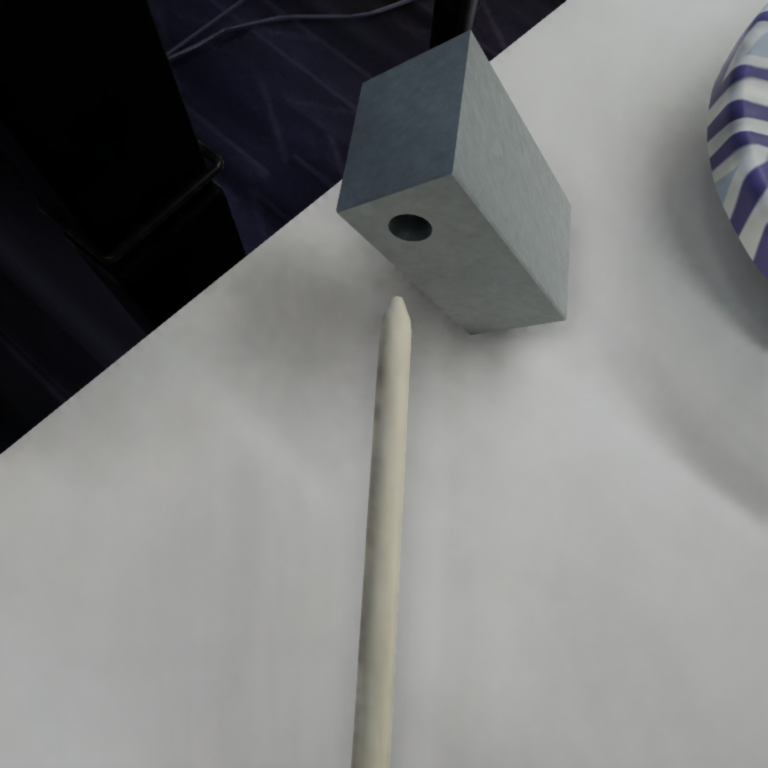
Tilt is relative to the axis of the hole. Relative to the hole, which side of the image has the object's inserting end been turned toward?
Left

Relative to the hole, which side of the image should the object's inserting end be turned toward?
Right

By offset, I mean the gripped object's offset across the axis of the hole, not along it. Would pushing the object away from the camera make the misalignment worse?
No

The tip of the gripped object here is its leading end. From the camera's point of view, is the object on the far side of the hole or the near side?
The near side

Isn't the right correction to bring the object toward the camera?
No

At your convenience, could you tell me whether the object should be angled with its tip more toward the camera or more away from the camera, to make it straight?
Away
